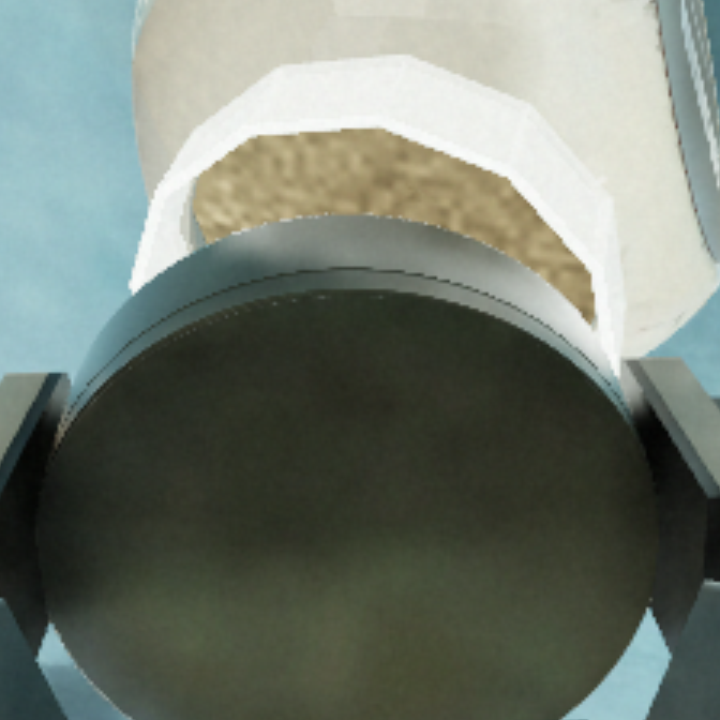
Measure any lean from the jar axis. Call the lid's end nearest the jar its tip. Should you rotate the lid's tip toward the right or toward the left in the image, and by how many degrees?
Toward the right, 11.6°
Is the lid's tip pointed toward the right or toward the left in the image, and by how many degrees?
Toward the left, 11.6°
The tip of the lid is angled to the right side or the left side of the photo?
It is angled to the left side.
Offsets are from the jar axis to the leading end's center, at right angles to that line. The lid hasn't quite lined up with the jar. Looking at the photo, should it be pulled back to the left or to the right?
It should be pulled back to the left.
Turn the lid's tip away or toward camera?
toward
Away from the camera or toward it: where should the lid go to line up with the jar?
Toward it
